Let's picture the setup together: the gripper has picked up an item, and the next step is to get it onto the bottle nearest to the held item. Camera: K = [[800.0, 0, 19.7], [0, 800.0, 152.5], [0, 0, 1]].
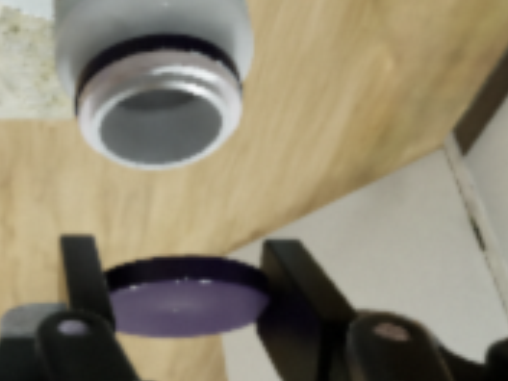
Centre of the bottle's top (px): (160, 129)
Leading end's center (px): (176, 289)
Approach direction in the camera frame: [0.02, -0.79, 0.61]
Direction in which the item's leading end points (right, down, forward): [0.02, -0.87, 0.50]
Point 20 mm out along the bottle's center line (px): (168, 202)
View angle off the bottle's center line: 51°
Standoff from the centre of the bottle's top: 36.7 mm

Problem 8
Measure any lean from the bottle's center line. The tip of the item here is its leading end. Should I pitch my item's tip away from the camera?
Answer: Yes.

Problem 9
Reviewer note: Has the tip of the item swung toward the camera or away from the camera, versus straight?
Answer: The tip has swung 8° toward the camera.

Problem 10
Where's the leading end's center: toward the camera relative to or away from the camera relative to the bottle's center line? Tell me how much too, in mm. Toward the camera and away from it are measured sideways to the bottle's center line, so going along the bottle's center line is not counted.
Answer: 8.1 mm away

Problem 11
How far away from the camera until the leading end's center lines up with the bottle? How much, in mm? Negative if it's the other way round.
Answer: -8.1

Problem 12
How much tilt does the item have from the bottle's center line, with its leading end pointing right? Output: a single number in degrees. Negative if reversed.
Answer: 1
